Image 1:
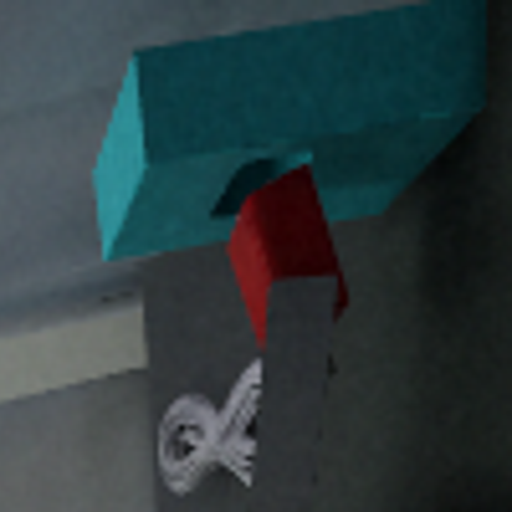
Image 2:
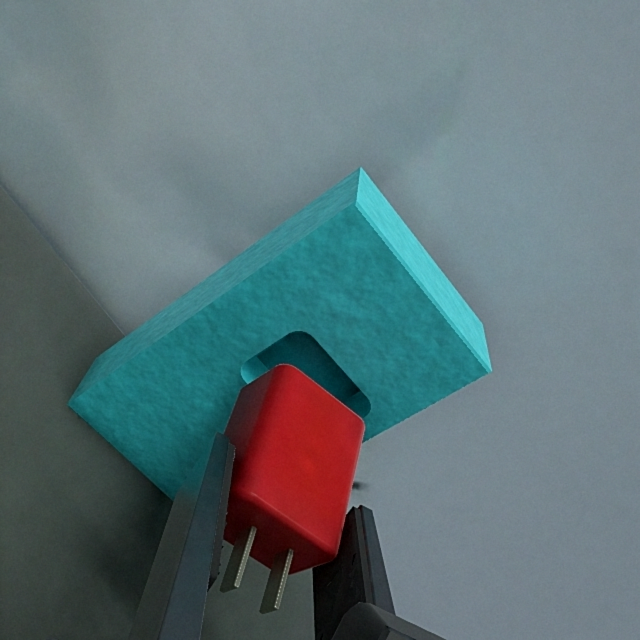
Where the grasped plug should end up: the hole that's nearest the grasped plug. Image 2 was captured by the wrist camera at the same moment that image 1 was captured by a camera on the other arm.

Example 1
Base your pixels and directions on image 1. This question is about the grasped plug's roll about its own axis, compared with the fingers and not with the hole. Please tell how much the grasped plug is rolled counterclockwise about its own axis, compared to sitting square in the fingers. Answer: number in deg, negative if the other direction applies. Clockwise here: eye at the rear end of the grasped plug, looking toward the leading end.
-12
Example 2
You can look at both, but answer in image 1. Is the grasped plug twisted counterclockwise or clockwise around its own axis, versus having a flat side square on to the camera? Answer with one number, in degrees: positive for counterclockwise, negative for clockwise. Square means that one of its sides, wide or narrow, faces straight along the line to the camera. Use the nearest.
-21
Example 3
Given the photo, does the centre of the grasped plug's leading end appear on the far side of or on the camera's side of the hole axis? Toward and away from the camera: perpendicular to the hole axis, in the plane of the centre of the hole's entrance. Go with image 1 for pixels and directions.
camera's side
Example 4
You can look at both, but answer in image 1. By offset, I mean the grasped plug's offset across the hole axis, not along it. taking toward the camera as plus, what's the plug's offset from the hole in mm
+0.6 mm
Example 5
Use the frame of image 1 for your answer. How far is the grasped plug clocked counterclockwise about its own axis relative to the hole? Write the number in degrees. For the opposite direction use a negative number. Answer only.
7
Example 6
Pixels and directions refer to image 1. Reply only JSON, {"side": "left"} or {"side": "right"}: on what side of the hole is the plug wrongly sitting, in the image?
{"side": "right"}
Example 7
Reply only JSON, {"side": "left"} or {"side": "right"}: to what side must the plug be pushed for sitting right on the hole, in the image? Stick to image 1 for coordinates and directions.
{"side": "left"}
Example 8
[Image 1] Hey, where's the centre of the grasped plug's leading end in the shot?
(265, 206)
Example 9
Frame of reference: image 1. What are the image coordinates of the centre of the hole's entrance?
(258, 186)
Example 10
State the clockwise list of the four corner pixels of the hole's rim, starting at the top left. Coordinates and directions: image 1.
(241, 162), (318, 149), (274, 208), (206, 220)
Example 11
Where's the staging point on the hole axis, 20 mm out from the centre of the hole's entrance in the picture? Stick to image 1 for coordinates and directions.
(263, 253)
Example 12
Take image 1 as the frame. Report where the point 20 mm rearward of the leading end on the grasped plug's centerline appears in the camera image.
(283, 264)
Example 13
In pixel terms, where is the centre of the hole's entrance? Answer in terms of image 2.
(306, 389)
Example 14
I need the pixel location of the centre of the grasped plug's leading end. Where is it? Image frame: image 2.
(303, 406)
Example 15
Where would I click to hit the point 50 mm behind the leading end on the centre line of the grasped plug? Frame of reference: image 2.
(259, 550)
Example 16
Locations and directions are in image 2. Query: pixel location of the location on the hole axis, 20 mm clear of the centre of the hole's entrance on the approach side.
(299, 429)
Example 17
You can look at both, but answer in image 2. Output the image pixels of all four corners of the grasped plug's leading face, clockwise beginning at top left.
(235, 389), (286, 356), (372, 423), (318, 450)
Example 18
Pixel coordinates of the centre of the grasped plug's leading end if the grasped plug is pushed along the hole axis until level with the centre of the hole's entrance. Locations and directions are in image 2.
(305, 394)
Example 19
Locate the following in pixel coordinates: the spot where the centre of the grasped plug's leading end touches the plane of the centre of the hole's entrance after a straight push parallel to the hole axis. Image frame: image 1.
(263, 184)
